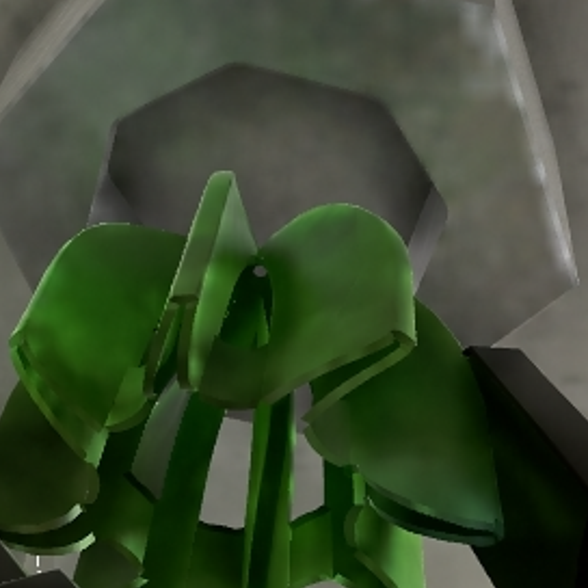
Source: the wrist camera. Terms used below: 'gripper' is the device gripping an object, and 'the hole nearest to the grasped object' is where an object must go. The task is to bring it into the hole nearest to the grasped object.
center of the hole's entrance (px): [260, 222]
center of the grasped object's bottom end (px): [260, 271]
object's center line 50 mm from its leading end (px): [217, 521]
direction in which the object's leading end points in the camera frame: [0.23, -0.50, 0.84]
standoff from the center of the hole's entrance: 0.86 cm
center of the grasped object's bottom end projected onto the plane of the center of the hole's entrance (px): [265, 237]

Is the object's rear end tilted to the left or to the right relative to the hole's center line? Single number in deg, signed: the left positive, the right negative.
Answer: 0

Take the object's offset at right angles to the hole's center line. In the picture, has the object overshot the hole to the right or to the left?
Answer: It has overshot to the right.

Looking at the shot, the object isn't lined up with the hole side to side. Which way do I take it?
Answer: Left

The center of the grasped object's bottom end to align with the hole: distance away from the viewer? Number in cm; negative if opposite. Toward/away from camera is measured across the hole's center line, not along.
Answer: -0.25

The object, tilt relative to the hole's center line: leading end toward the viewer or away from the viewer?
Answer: away

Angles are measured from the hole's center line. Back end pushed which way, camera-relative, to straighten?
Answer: Away from the camera.
